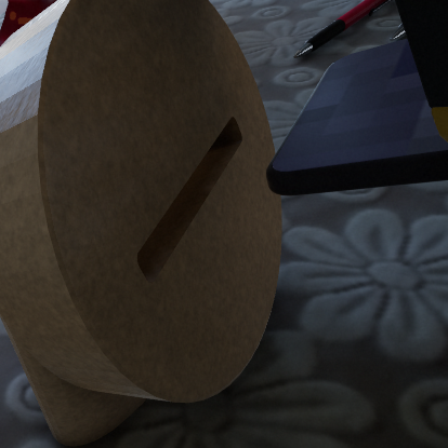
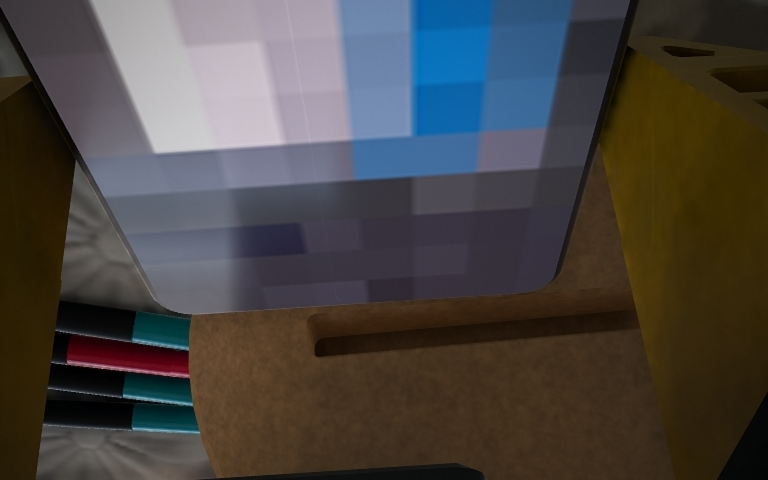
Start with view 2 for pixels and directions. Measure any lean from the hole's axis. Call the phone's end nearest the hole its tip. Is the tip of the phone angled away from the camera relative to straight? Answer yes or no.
no
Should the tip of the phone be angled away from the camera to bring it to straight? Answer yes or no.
yes
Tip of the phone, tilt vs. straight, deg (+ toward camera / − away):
6°
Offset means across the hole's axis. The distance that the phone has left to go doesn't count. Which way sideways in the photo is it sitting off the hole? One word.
left
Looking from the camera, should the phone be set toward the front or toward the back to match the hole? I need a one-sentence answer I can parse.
It should be set toward the back.
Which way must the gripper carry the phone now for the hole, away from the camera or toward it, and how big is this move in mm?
Away from the camera, 3.8 mm.
